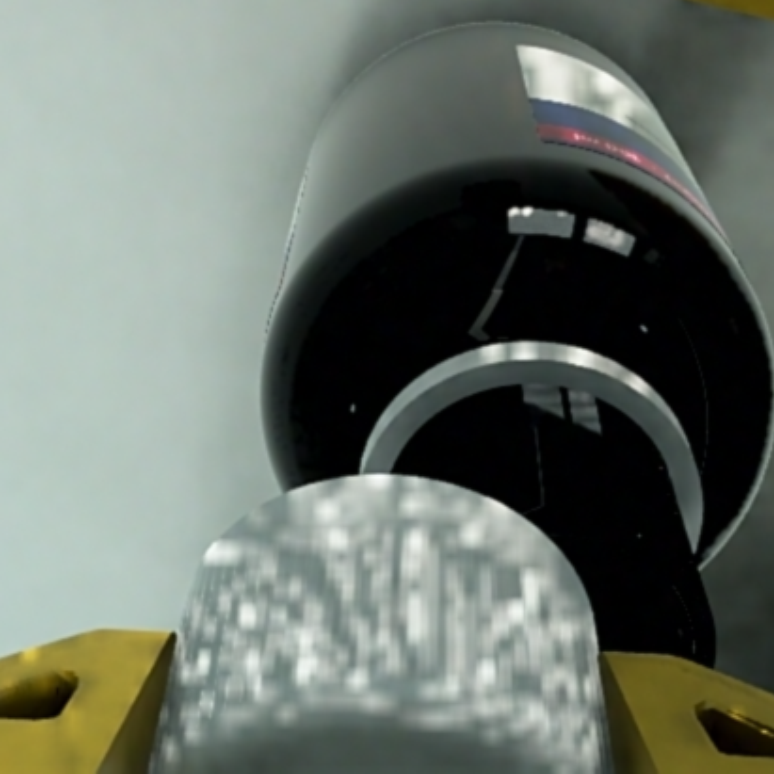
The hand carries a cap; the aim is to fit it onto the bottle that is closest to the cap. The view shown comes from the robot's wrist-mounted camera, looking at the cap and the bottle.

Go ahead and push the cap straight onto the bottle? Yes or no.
No. Tilt the cap's tail end 6° towards the camera, pivoting on its leading end. Move the cap 10.7 mm right and 3.8 mm away from the camera. Then guide it straight on.

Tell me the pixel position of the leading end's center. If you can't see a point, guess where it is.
(386, 641)

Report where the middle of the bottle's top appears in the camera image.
(545, 651)

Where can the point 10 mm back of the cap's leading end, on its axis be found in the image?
(382, 756)

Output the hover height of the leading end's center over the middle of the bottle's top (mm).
3.6 mm

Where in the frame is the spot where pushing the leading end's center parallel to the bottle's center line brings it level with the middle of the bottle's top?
(387, 609)

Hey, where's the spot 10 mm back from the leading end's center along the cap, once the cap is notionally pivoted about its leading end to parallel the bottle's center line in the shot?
(382, 742)

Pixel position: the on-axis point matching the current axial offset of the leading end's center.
(549, 685)

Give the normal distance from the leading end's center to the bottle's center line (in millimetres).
11.3 mm
